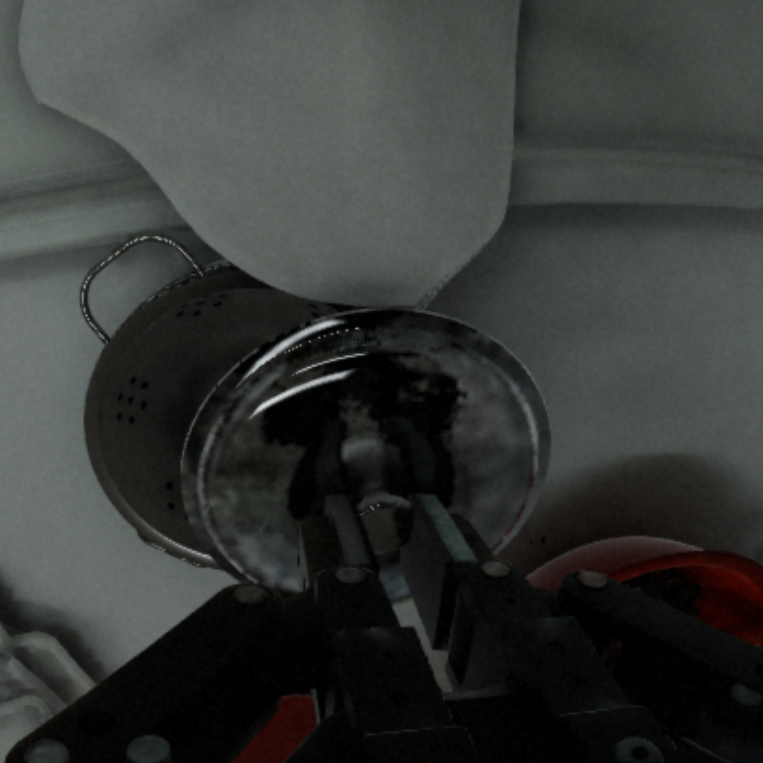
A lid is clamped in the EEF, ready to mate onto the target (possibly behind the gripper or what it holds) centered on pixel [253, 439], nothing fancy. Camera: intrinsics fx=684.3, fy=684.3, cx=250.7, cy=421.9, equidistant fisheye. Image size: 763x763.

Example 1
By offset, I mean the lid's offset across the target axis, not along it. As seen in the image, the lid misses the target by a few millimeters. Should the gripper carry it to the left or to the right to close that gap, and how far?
To the left, 30.9 mm
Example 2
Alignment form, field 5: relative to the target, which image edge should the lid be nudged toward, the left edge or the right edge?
Left edge
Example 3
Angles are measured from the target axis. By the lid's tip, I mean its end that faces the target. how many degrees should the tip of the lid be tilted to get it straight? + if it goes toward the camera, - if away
-6°
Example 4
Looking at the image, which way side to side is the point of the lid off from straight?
Left
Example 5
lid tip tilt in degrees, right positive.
-2
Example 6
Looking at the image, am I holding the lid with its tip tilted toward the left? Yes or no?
Yes
